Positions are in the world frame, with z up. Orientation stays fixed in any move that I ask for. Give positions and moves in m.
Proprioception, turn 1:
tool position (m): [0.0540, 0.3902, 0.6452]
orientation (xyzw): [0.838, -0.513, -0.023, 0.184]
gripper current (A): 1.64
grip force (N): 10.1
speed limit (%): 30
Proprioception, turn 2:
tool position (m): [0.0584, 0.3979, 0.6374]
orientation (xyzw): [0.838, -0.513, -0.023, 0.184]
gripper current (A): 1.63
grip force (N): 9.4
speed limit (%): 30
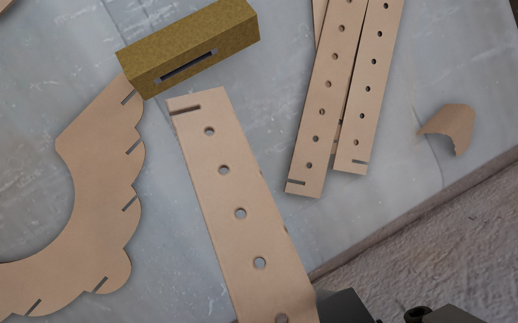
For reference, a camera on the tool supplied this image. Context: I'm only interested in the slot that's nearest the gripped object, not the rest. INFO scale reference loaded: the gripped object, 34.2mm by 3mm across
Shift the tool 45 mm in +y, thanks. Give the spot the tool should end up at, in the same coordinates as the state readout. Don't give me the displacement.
[0.0584, 0.4429, 0.6374]

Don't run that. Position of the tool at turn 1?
[0.0540, 0.3902, 0.6452]
